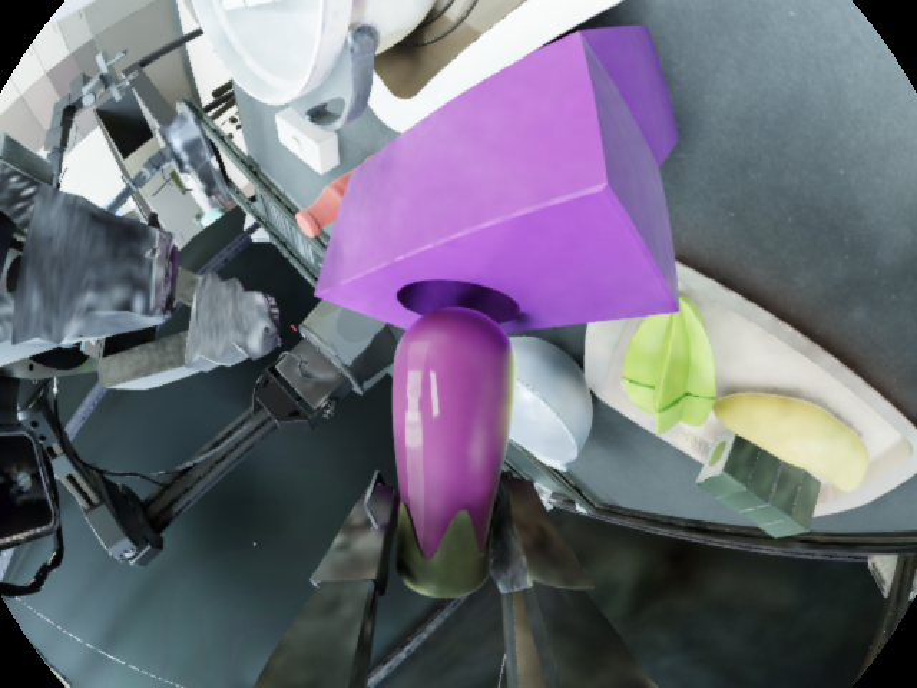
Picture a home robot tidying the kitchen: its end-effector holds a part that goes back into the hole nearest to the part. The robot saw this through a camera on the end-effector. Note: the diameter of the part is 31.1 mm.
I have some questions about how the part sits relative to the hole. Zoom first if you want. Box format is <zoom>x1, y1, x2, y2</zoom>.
<zoom>190, 138, 740, 688</zoom>
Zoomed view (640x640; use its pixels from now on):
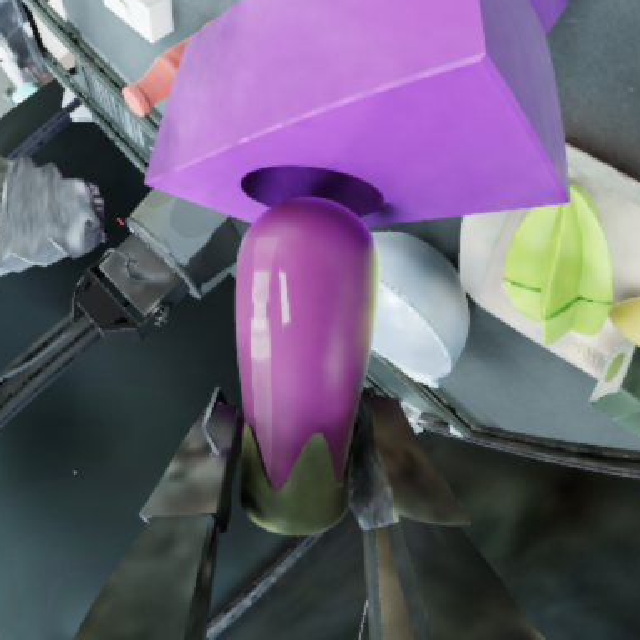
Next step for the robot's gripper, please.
Tilt the part's rear end 4° left, pivoting on its leading end. Shift the part 4 mm away from the camera. Then slide it straight in.
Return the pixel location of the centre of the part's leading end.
x=312, y=200
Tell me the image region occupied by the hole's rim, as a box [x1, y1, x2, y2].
[240, 165, 383, 218]
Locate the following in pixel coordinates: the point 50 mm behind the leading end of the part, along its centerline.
x=299, y=426
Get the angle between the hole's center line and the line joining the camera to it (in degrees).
70°
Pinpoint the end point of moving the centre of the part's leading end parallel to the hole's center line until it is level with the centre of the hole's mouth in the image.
x=313, y=189
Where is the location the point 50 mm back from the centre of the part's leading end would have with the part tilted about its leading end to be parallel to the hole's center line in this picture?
x=283, y=424
